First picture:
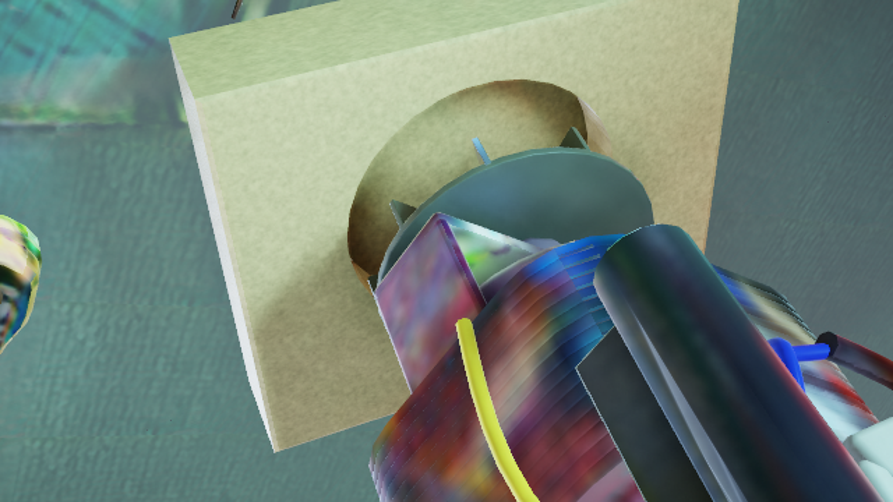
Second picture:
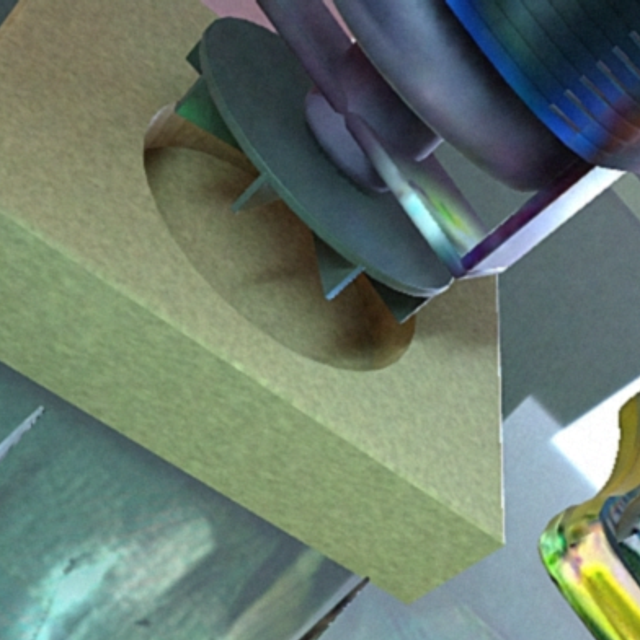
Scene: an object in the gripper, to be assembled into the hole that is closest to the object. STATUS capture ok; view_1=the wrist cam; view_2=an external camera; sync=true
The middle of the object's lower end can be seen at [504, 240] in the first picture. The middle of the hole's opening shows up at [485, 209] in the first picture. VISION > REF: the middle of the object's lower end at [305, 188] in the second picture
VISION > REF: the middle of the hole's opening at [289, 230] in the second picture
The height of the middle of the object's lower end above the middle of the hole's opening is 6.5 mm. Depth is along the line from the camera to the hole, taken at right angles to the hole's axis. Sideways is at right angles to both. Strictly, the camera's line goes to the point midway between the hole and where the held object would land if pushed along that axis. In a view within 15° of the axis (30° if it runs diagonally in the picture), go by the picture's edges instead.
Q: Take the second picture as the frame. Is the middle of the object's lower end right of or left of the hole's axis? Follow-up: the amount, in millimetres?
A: Left, 3 mm
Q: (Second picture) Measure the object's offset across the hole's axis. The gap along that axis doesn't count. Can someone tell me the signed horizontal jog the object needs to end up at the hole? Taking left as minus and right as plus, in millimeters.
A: +3 mm
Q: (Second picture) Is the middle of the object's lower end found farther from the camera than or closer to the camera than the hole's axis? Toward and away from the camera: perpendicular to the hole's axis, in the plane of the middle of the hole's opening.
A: Farther
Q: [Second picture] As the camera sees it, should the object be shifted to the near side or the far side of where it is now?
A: the near side
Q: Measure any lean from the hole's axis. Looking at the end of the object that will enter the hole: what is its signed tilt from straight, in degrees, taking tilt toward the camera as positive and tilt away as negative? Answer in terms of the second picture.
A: 6°
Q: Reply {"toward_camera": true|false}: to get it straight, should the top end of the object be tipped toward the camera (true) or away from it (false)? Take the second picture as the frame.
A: {"toward_camera": true}
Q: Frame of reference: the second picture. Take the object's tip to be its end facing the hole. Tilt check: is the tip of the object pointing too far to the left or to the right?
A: left
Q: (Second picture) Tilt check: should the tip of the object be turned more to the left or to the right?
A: right
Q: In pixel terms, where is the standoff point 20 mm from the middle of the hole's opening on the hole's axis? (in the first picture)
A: [521, 259]
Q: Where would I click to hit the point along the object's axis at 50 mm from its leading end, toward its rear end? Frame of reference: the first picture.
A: [590, 404]
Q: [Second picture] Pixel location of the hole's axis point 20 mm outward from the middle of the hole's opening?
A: [355, 159]
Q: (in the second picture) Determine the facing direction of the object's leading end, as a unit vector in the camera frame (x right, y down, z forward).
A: [-0.65, 0.50, 0.57]
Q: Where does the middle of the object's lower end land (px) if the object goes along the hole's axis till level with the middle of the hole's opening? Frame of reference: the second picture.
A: [285, 210]
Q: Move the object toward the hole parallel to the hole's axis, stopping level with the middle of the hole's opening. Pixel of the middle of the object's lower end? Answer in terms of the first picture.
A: [493, 225]
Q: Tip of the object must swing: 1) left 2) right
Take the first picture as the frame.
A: 1
